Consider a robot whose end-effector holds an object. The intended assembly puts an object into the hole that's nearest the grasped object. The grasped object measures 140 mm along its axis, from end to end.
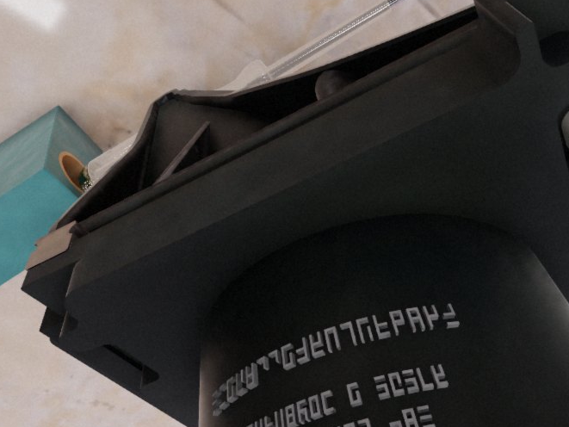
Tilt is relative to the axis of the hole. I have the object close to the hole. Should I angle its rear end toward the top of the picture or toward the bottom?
Top

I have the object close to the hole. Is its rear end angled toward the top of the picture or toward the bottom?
Bottom

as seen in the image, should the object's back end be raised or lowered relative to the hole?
it should be raised.

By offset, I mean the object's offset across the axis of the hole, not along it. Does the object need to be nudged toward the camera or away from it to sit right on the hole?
Away from it

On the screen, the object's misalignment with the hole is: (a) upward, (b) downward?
(b) downward

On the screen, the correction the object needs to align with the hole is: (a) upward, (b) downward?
(a) upward

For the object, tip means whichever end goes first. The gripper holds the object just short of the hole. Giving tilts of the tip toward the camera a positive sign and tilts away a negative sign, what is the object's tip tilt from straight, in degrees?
-6°

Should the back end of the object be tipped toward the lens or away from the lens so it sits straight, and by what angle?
Away from the lens, 6°

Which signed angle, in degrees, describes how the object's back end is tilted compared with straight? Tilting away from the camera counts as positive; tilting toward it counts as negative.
-6°
